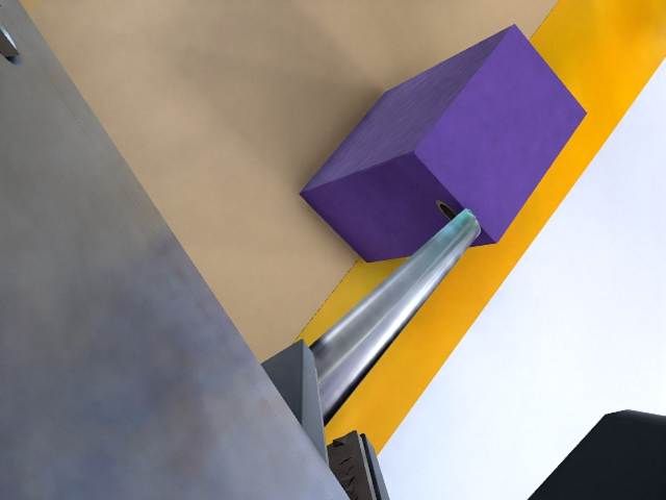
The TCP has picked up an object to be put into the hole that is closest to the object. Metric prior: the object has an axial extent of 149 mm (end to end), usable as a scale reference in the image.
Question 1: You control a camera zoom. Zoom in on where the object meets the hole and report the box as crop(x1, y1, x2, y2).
crop(370, 180, 550, 360)
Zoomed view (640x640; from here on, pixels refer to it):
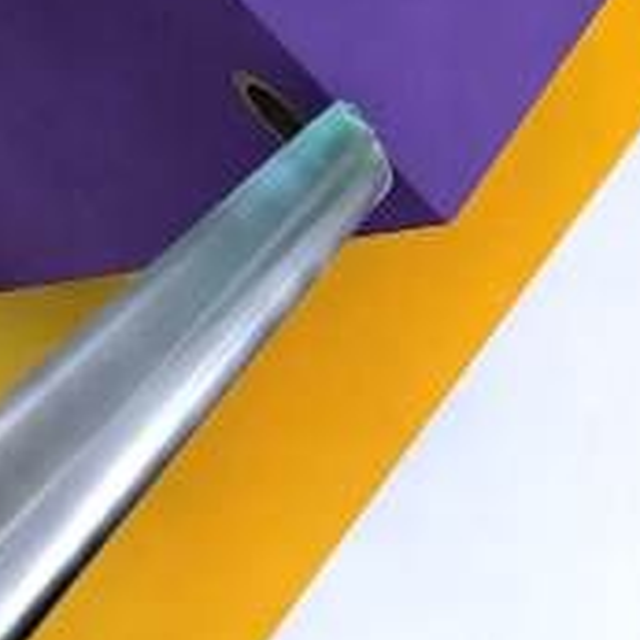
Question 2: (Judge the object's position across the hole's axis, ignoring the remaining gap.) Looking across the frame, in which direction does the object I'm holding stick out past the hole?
To the right.
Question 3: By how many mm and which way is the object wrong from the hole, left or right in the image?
4 mm right
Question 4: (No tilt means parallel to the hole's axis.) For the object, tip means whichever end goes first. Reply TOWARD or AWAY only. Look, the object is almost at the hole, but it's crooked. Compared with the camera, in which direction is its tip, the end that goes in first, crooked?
AWAY
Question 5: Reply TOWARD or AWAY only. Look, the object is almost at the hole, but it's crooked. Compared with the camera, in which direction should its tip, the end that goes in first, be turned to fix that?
TOWARD
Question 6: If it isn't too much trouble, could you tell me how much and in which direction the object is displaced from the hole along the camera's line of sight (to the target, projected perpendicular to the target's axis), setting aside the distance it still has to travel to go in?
8 mm toward the camera
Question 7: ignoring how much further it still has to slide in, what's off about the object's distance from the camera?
it's too close
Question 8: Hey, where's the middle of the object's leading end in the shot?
[369, 137]
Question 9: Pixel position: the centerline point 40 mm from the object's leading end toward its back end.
[83, 439]
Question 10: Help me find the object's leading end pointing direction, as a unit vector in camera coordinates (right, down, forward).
[0.58, -0.52, 0.63]
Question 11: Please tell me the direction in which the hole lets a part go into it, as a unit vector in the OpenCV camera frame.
[0.58, -0.73, 0.37]
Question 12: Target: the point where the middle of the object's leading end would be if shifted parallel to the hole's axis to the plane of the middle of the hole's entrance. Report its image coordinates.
[377, 126]
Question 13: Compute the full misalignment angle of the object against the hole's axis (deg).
19°
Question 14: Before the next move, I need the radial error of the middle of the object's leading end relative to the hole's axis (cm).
0.9 cm
